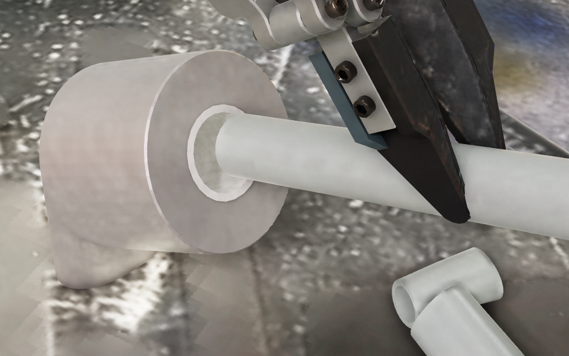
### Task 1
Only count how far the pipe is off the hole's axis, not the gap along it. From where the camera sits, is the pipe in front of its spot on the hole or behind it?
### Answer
behind
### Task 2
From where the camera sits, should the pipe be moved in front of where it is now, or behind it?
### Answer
in front
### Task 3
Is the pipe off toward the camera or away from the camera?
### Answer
away from the camera
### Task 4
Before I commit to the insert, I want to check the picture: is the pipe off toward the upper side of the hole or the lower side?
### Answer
It's off toward the upper side in the picture.
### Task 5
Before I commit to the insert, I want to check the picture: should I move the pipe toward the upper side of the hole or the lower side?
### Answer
Move it toward the lower side in the picture.
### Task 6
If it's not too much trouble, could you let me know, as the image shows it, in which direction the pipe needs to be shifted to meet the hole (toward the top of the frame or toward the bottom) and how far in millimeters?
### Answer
Toward the bottom of the frame, 2.4 mm
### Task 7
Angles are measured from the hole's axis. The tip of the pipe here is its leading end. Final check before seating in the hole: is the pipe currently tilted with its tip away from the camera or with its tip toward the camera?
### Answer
It is tilted with its tip 5° toward the camera.
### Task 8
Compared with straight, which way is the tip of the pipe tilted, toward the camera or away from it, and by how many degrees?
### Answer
Toward the camera, 5°
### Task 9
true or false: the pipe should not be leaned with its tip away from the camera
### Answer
false
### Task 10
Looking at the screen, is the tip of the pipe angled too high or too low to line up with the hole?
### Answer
Too high
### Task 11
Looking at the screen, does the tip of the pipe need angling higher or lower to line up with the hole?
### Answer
Lower
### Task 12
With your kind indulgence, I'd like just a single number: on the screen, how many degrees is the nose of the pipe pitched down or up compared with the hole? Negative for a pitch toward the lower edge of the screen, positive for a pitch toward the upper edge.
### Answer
+8°
